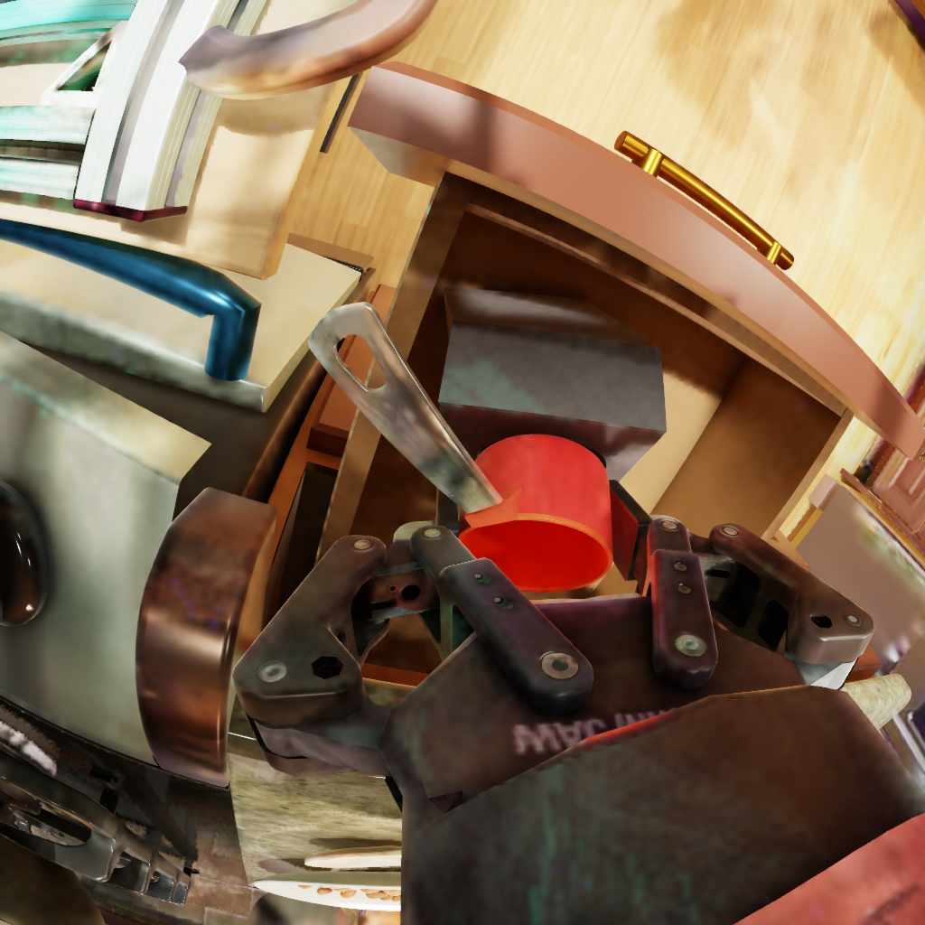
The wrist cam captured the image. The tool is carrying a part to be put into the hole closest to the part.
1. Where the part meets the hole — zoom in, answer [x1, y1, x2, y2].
[420, 350, 710, 640]
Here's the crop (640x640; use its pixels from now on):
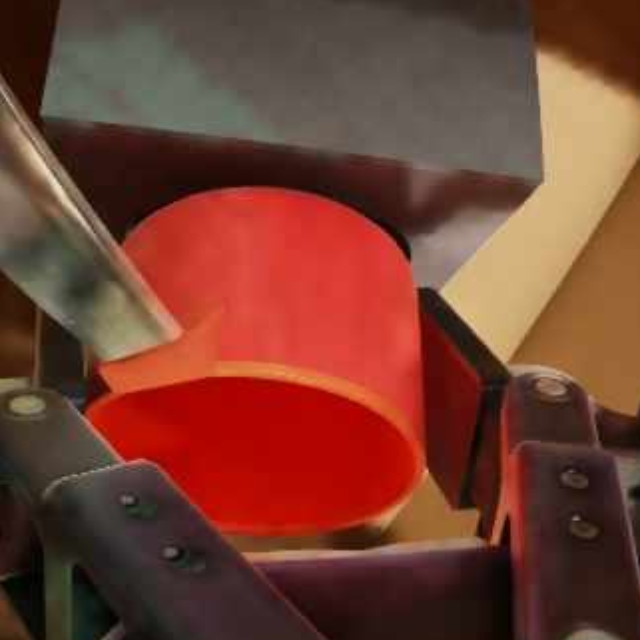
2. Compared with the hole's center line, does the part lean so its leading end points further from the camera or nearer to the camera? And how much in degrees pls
further, 18.2 degrees
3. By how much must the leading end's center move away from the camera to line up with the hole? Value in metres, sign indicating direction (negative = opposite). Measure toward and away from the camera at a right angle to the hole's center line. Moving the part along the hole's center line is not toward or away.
0.0167
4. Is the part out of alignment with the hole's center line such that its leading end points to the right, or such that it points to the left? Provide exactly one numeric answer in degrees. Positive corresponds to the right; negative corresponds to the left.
-0.1
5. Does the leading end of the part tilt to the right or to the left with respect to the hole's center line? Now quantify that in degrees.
left, 0.1 degrees
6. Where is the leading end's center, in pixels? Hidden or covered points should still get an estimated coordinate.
[264, 278]
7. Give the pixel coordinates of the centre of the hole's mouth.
[268, 251]
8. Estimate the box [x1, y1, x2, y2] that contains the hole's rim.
[126, 191, 411, 297]
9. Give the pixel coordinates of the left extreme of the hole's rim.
[127, 240]
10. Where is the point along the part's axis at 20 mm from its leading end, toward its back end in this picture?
[255, 379]
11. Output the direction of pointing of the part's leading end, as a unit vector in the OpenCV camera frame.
[0.17, -0.77, 0.61]
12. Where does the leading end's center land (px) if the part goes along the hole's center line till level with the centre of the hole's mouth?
[269, 216]
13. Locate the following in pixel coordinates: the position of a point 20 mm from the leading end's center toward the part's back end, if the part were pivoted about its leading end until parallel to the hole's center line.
[254, 394]
